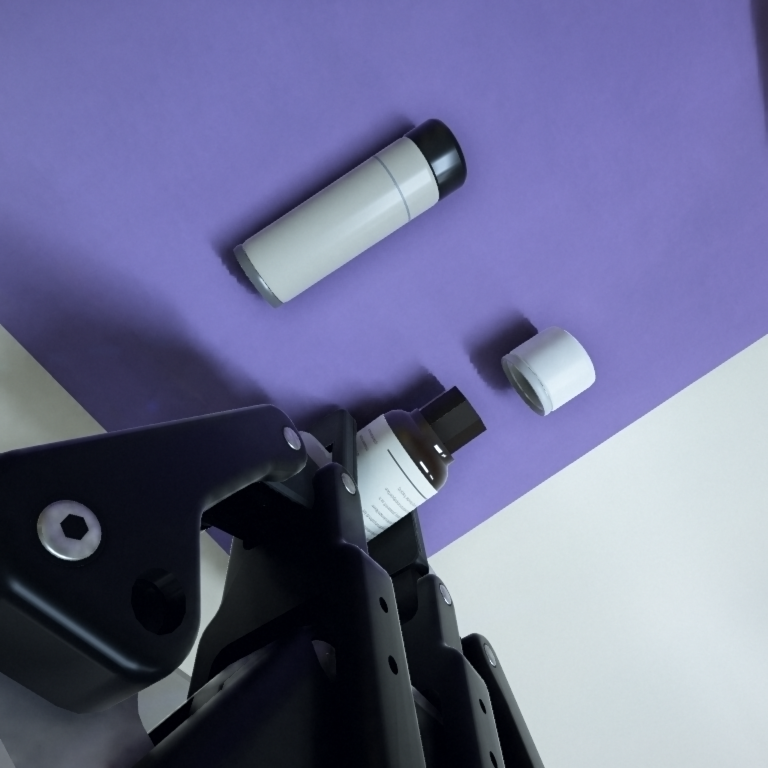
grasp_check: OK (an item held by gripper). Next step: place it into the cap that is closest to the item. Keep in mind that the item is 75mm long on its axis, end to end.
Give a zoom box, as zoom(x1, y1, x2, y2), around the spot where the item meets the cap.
zoom(330, 290, 620, 580)
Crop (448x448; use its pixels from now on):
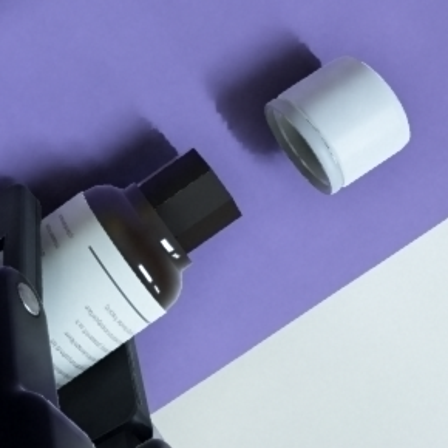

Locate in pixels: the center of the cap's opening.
(296, 149)

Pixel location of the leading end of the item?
(215, 180)

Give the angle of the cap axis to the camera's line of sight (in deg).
77°

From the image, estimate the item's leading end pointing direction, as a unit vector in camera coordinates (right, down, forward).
[0.81, -0.58, -0.03]

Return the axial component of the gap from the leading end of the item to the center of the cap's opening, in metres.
0.0167 m

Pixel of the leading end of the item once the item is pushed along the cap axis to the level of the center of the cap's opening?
(288, 132)

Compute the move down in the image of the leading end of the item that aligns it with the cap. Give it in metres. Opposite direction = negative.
0.0037

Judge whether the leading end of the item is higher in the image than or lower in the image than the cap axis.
higher

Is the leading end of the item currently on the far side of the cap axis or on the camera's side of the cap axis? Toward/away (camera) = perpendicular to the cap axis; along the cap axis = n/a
camera's side

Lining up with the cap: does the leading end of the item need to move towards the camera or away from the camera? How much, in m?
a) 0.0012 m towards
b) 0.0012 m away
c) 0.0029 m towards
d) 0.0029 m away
d

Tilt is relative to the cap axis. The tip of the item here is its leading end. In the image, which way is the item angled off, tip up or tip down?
Tip up

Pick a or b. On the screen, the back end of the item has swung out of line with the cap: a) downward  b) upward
a
